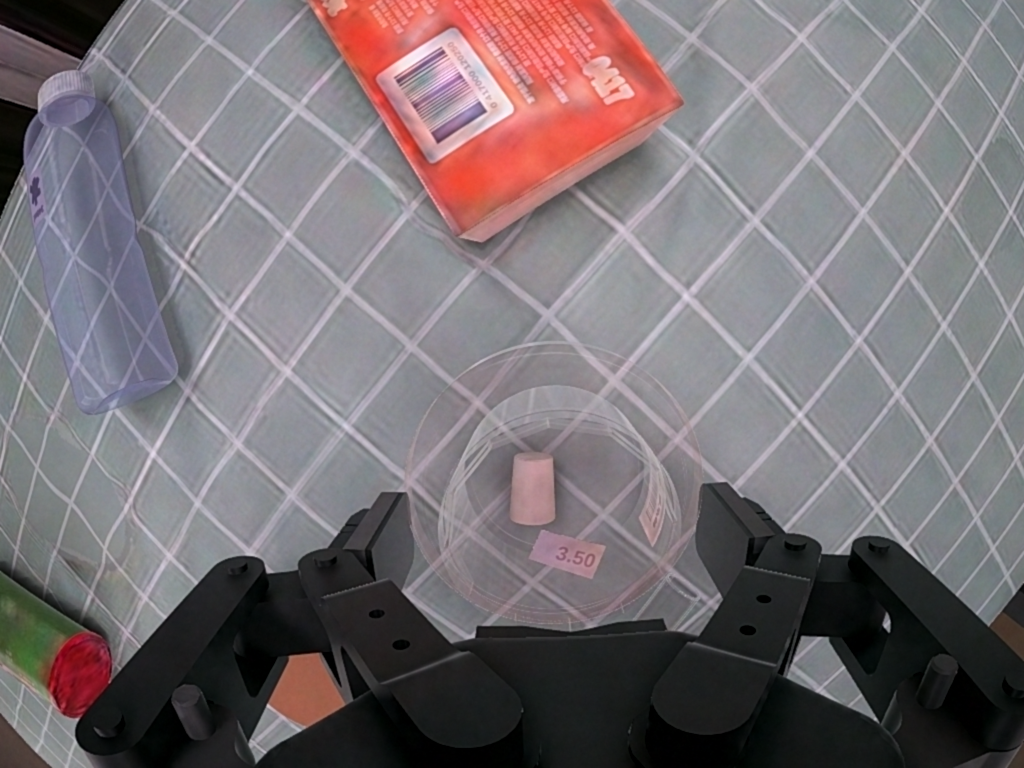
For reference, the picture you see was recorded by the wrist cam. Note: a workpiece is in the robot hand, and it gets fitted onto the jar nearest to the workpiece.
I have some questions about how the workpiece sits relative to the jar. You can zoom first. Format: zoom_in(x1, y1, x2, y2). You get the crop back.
zoom_in(260, 170, 790, 700)
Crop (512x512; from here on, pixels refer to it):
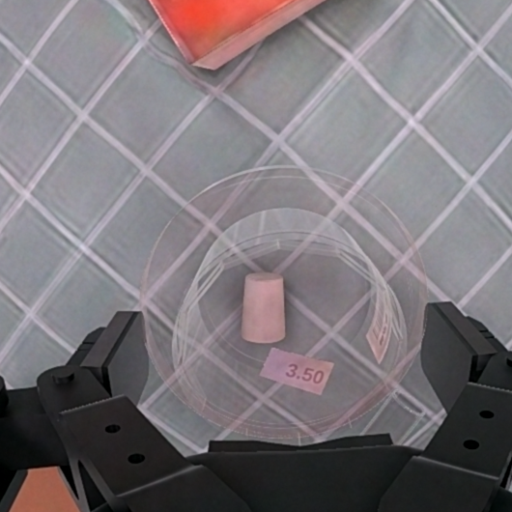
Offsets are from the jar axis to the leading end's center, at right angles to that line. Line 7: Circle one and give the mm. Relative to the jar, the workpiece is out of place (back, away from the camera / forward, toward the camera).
Forward, toward the camera, 21.9 mm
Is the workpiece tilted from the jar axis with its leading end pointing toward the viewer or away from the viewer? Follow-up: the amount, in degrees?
0°
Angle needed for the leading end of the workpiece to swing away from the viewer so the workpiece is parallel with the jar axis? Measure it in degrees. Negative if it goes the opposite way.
0
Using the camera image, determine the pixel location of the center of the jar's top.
(290,355)
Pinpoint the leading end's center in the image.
(284,305)
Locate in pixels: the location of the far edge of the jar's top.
(299,446)
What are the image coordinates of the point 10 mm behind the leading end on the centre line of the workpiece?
(285,317)
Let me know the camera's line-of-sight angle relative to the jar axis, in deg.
26°
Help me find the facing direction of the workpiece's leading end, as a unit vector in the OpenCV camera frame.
[0.04, -0.16, 0.99]
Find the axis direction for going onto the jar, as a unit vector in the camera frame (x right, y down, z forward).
[0.04, -0.16, 0.99]
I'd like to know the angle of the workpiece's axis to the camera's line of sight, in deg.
21°
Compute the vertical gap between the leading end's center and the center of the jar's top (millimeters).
10.4 mm
